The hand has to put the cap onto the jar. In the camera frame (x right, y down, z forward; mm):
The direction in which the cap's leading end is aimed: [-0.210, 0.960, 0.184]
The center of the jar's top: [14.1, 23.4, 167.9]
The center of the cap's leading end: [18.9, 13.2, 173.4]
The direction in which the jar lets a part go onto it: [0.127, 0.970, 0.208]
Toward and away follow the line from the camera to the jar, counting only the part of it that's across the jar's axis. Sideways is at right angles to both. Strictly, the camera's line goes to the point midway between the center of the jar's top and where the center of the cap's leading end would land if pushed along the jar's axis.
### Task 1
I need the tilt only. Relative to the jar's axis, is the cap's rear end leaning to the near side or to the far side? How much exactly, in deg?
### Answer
Far side, 3°
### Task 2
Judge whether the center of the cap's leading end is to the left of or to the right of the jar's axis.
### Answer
Right
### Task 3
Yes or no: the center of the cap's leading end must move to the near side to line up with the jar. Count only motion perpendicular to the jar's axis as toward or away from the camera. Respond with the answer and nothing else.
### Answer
Yes
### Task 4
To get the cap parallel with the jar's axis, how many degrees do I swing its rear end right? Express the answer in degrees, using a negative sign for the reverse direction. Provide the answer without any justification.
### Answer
-19
